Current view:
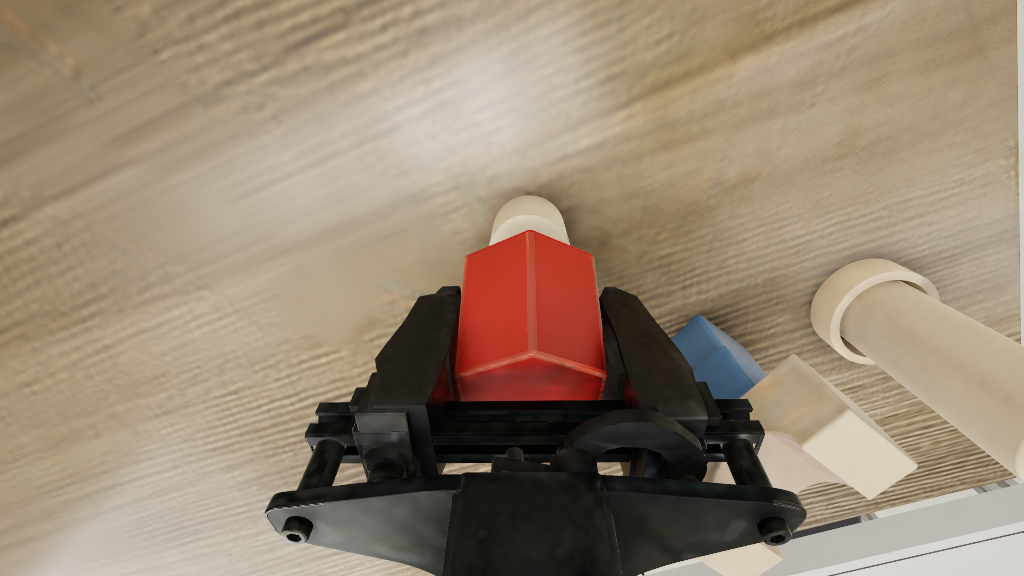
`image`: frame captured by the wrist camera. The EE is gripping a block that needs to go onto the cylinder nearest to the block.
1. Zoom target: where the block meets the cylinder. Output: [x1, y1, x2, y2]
[380, 70, 710, 400]
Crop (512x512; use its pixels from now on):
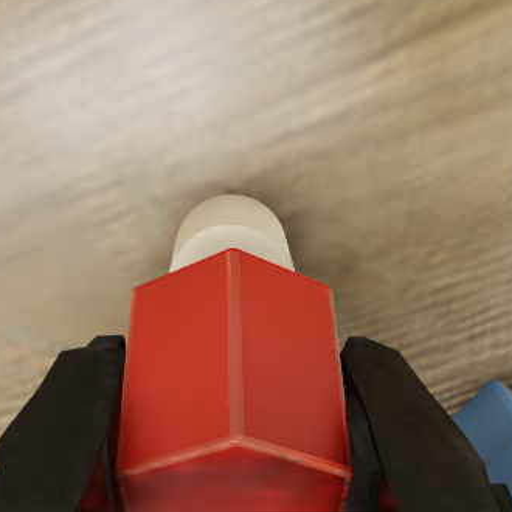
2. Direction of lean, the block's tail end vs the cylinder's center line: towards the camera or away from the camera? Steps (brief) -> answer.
Leading end at (231, 320)
30 mm back along its center line: (233, 453)
If it were straight, that would be at (232, 387)
The difference has a component of 78.2 px away from the camera
At about 5.11 px/mm, that's 78.2 / 5.11 = 15.3 mm
Its tail end leans asin(15.3 / 30) = 31° that way, so its leading end points towards the camera
=> Away
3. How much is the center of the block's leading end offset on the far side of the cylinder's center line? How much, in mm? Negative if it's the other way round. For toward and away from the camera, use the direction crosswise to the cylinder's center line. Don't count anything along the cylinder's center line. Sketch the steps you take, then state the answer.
Leading end at (231, 320), cylinder at (231, 286)
Gap along the axis ≈ 16.6 mm
Pushed straight on, it lands at (230, 293)
Its miss has a component of 6.5 px away from the camera
Scale that way ≈ 4.27 px/mm
Offset = 6.5 / 4.27 = 1.5 mm
=> 1.5
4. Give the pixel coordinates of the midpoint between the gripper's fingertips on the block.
(231, 386)
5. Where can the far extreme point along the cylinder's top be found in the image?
(233, 346)
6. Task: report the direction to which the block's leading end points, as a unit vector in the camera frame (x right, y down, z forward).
[0.01, -0.80, 0.59]
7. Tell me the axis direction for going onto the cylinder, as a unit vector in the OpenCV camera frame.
[0.03, -0.39, 0.92]
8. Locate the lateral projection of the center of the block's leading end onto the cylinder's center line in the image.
(232, 313)
